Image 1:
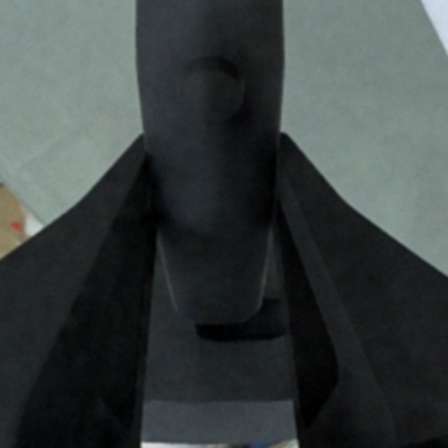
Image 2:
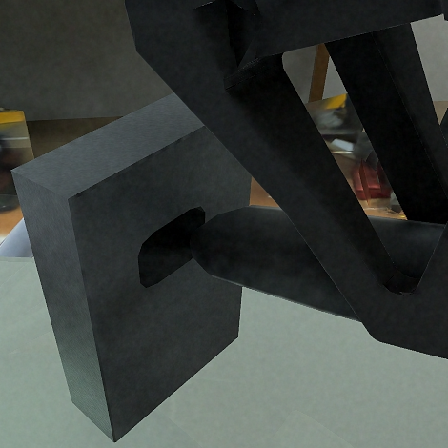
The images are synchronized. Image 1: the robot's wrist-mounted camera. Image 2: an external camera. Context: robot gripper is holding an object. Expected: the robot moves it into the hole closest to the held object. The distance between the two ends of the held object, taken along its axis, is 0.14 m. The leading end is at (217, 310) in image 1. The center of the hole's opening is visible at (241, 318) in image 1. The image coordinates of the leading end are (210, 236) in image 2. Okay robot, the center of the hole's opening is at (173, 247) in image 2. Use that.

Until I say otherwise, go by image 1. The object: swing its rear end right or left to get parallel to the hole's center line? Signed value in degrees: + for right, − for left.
0
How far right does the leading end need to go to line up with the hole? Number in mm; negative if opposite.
7.3
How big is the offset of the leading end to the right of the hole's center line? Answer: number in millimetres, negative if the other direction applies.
-7.3
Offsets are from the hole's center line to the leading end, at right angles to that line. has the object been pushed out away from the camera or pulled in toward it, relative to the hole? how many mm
pulled in toward the camera, 3.8 mm
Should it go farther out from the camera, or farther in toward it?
Farther out from the camera, 3.8 mm.
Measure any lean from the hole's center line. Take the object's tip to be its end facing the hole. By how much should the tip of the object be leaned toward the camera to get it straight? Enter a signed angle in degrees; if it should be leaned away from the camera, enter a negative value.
14°
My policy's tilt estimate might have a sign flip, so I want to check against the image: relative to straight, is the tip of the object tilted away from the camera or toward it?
The tip is tilted away from the camera.
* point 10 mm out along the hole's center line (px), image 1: (241, 297)
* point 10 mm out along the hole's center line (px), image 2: (199, 259)
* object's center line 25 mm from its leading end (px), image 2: (287, 251)
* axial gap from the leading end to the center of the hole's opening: 8.0 mm
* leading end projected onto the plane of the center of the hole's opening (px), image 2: (189, 226)
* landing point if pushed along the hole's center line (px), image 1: (217, 327)
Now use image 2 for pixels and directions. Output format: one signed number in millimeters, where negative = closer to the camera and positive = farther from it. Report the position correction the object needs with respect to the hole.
-3.0
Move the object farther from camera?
No
